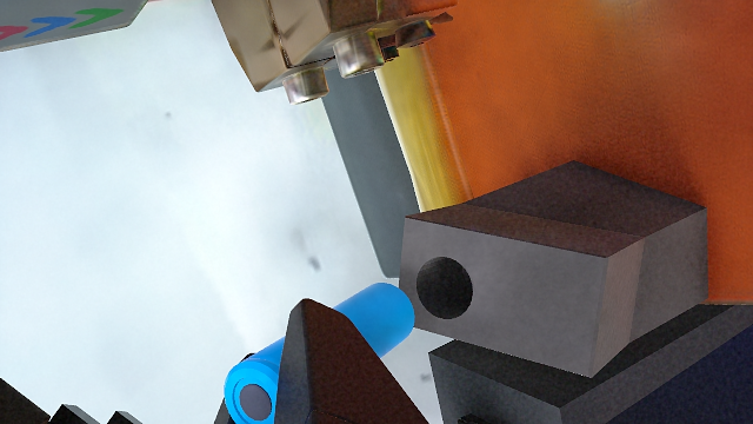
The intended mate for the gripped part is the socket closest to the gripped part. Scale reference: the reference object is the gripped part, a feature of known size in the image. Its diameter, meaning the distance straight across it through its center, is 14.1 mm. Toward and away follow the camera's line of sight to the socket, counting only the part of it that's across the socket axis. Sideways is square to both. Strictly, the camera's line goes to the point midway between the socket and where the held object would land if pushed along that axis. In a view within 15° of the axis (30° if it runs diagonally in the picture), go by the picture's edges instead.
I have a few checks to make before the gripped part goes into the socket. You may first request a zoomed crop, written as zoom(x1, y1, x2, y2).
zoom(320, 210, 510, 400)
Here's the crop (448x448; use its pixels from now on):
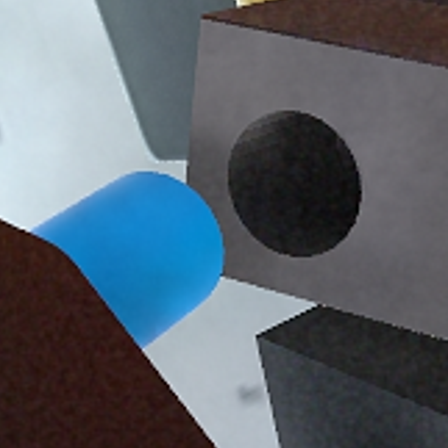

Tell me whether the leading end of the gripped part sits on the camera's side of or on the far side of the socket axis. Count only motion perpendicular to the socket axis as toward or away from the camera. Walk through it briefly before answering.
Leading end at [159, 240], socket at [293, 184]
Gap along the axis ≈ 26.0 mm
Pushed straight in, it lands at [288, 187]
Its miss has a component of 6.2 px away from the camera
Scale that way ≈ 8.17 px/mm
Offset = 6.2 / 8.17 = 0.8 mm
So: far side

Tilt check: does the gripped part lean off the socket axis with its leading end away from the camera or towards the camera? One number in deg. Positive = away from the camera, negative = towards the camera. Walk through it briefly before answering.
Leading end at [159, 240]
10 mm back along its center line: [109, 274]
If it were straight, that would be at [100, 264]
The difference has a component of 3.7 px towards the camera
At about 9.0 px/mm, that's 3.7 / 9.0 = 0.4 mm
Its rear end leans asin(0.4 / 10) = 2° that way, so its leading end points away from the camera
So: 2

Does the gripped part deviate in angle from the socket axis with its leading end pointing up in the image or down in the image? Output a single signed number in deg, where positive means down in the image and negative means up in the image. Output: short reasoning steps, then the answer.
Leading end at [159, 240]
10 mm back along its center line: [109, 274]
If it were straight, that would be at [100, 264]
The difference has a component of 12.4 px down in the image
At about 11.18 px/mm, that's 12.4 / 11.18 = 1.1 mm
Its rear end leans asin(1.1 / 10) = 6° that way, so its leading end points up in the image
So: -6

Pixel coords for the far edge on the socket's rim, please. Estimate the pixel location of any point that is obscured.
[234, 208]

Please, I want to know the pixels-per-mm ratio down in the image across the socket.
9.5
